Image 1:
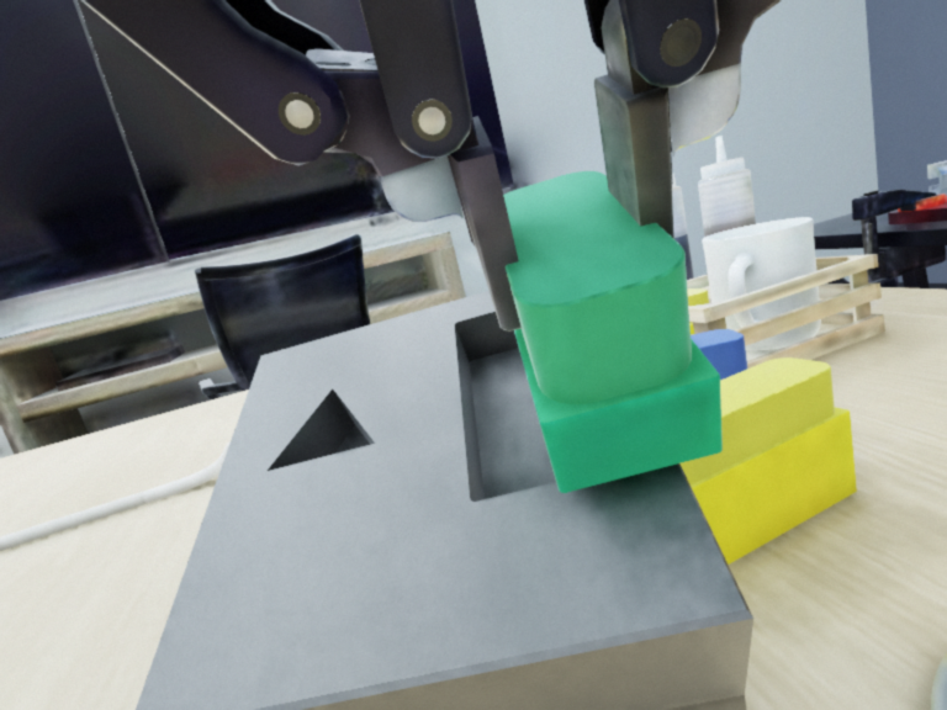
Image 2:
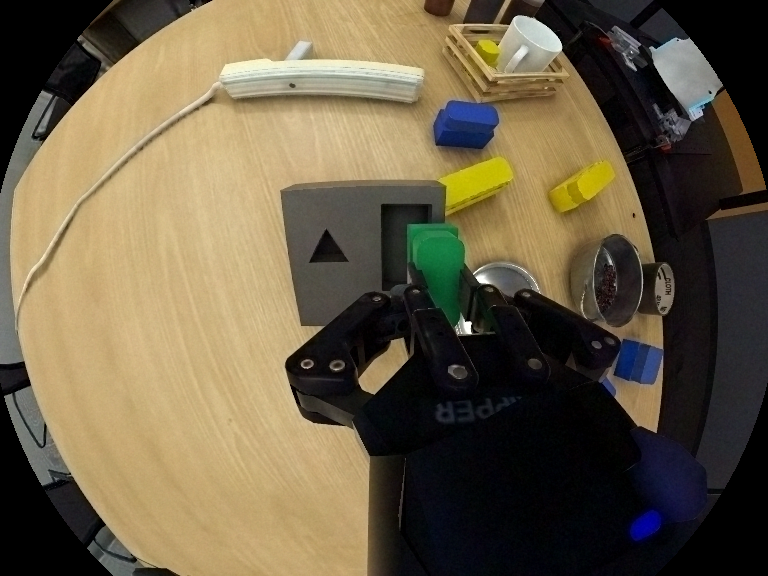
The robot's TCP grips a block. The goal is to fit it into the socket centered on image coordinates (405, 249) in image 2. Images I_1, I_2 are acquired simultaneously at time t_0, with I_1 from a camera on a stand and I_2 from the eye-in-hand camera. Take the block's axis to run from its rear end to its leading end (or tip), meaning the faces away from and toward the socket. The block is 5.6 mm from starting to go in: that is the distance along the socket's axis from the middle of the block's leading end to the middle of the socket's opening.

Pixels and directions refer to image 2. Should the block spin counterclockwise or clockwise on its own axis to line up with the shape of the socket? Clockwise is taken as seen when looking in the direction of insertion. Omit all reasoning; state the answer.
Clockwise

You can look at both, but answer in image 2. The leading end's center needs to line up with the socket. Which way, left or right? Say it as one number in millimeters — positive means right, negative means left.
-12.1

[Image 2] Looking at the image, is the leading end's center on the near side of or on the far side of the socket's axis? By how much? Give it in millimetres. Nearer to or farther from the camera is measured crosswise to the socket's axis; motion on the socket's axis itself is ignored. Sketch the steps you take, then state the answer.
Image 2: leading end at (429, 267), socket at (405, 249)
Image 1: leading end at (596, 376), socket at (525, 379)
Let g be the gap along the axis, d the offset away from image 2's camera, and s the offset to the right in image 2
s ≈ 12.1 mm
In image 2 it looks 15.9 mm out along the axis: 0.35 g + 0.93 d - 0.08 s = 15.9
In image 1 it looks -4.0 mm out along the axis: 0.73 g - 0.65 d + 0.19 s = -4.0
Solving: g = 5.6 mm, d = 16.0 mm
=> 16.0 mm to the far side

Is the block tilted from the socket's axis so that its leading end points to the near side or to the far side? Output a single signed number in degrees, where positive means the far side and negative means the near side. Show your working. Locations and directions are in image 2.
If it were straight, the block would be seen about 26° from end-on
It's seen about 20° from end-on
Its rear end leans 26 - 20 = 6° to the near side, so its leading end points to the far side
=> 6
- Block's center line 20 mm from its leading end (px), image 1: (582, 304)
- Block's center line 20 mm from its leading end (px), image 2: (434, 276)
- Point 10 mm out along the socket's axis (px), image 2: (407, 254)
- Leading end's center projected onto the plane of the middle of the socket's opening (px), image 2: (427, 264)
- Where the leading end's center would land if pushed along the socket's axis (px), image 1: (599, 392)

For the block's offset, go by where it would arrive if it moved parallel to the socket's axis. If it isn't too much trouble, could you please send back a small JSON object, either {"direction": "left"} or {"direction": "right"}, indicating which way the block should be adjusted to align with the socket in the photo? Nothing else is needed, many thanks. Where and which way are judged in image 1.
{"direction": "left"}

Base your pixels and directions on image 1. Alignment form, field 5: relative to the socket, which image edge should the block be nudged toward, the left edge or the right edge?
Left edge
